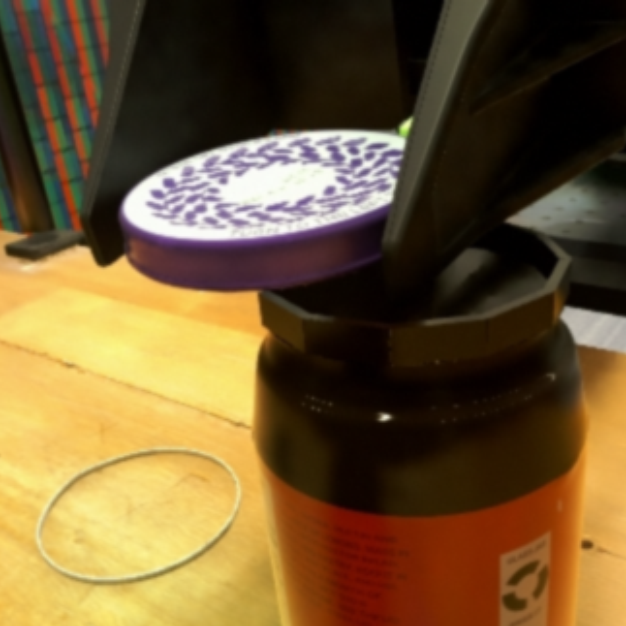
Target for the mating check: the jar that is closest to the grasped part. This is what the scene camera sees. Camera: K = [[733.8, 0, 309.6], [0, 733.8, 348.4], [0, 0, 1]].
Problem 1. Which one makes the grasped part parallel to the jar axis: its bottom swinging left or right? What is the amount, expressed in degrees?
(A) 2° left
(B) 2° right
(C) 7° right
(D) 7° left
A
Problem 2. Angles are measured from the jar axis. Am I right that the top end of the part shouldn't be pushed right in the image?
No
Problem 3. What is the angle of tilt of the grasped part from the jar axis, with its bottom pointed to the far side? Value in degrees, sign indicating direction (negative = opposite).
4
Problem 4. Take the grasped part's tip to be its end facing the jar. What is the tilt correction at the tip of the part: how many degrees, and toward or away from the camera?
4° toward the camera
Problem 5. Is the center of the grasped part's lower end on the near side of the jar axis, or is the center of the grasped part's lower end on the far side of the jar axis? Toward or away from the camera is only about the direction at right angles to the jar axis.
far side
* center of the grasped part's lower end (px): [284, 219]
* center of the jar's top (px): [407, 260]
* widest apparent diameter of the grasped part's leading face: 323 px
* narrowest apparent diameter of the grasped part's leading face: 118 px
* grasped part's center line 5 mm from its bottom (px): [280, 196]
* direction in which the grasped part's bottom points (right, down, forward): [0.14, 0.85, 0.51]
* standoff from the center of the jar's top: 6.5 mm
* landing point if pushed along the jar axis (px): [287, 248]
